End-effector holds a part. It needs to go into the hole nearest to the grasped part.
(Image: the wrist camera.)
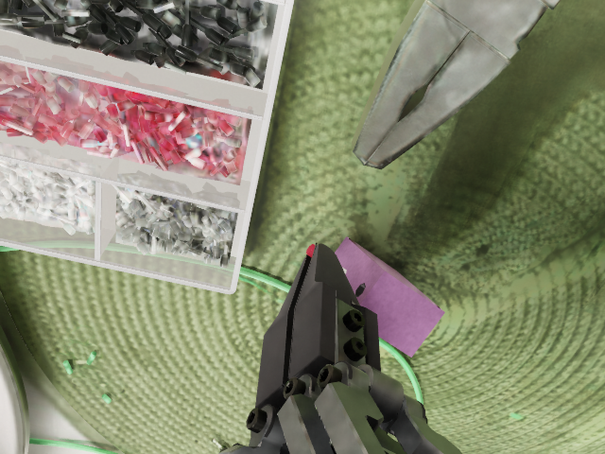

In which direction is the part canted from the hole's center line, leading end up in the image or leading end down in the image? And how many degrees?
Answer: 1 degree down
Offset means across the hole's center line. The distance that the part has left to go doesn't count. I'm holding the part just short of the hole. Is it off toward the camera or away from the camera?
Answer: It's off away from the camera.
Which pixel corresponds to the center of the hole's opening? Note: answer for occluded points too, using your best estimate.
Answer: (360, 290)
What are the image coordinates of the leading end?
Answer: (344, 273)
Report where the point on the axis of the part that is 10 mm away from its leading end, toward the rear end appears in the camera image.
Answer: (321, 257)
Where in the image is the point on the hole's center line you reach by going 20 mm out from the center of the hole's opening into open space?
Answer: (313, 259)
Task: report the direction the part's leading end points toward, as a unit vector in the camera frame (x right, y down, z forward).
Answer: [0.78, 0.55, 0.29]
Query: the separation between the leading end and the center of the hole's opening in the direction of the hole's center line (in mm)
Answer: 6
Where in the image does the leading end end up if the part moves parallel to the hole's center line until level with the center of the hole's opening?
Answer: (358, 282)
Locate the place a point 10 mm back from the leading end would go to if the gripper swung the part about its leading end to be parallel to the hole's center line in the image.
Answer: (321, 258)
